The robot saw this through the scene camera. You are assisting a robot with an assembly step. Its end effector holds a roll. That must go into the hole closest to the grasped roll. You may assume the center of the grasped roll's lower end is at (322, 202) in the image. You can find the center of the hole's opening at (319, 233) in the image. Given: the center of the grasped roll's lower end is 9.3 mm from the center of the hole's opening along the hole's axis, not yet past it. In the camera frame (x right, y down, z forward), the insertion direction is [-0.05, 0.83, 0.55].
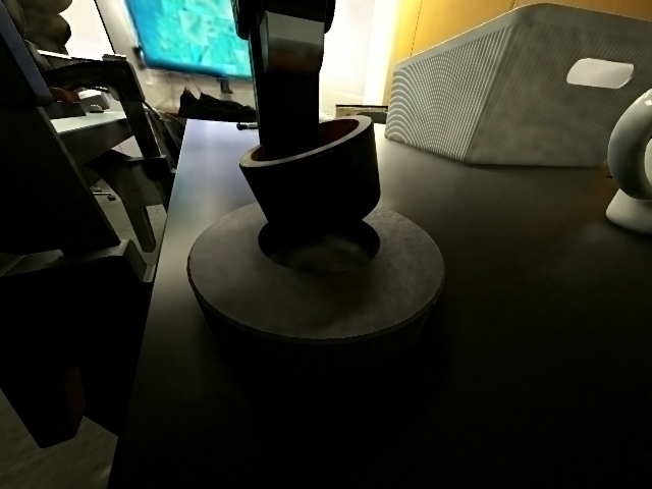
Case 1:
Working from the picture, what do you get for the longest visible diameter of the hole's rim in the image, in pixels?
122

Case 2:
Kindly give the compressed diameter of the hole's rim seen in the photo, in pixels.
63

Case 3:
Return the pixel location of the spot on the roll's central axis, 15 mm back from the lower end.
(311, 168)

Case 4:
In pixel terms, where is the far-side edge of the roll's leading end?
(321, 180)

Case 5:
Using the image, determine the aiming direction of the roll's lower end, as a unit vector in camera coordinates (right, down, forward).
[0.26, 0.74, 0.62]

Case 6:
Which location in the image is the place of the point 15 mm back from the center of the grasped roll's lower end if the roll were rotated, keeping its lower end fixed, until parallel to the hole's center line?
(324, 165)

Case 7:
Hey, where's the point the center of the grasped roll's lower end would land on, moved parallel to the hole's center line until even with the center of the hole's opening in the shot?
(321, 222)

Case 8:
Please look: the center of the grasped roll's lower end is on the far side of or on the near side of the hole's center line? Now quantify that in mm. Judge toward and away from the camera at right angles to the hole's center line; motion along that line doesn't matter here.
9.9 mm to the far side

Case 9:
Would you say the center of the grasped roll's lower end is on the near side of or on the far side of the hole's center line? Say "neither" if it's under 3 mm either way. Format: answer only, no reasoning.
far side

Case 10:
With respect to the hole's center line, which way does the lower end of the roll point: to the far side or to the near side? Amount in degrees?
7° to the far side

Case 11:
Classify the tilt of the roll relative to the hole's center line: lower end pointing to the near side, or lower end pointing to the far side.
far side

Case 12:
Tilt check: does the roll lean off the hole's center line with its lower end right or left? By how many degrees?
18° right

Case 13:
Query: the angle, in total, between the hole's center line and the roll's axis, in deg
19
